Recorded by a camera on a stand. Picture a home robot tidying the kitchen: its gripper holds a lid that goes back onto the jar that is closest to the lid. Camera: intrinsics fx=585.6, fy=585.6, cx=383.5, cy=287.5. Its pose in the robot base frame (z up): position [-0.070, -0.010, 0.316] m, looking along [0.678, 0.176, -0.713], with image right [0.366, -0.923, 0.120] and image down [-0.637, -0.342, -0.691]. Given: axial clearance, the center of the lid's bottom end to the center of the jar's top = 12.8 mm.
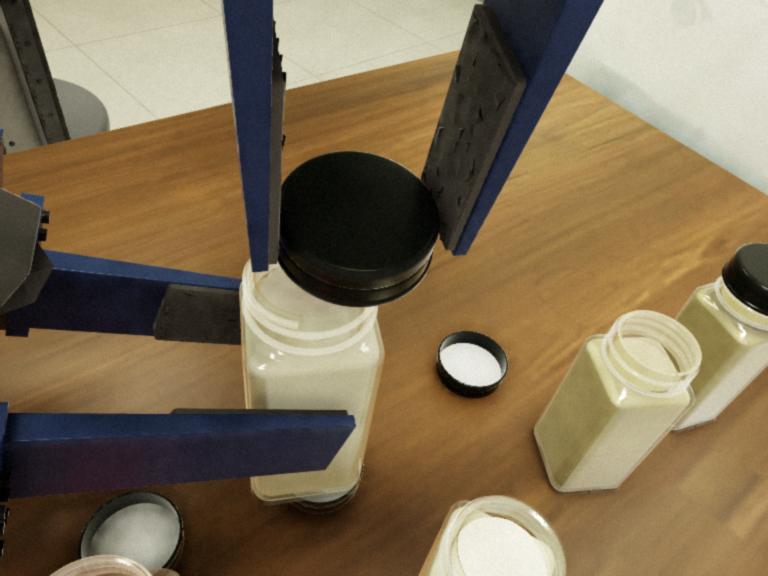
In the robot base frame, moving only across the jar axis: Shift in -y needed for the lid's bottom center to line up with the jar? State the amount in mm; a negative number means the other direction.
-9.8
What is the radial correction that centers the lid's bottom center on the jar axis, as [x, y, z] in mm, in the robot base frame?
[-3.1, 9.8, 0.0]
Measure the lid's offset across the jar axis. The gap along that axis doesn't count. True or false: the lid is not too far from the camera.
True
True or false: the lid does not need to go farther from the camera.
False
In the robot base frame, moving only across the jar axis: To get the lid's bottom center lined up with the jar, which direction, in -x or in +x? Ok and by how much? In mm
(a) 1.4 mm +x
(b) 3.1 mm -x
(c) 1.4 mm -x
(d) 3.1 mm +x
b
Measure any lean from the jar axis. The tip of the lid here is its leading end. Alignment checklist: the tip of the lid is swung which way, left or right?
left
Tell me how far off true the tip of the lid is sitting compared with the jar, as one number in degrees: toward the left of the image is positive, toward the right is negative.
2°
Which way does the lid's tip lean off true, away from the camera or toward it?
Away
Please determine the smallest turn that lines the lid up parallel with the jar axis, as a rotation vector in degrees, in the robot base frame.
[-6, 9, 0]
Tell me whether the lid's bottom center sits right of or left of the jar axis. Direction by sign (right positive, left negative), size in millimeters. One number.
10.2
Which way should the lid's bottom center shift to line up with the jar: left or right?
Left
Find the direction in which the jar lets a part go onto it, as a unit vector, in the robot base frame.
[0.00, 0.00, -1.00]
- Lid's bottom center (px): (353, 239)
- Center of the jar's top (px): (312, 269)
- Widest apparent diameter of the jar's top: 132 px
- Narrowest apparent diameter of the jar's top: 92 px
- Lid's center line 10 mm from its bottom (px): (358, 214)
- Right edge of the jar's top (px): (377, 275)
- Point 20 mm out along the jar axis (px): (314, 212)
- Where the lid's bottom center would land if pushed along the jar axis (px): (349, 274)
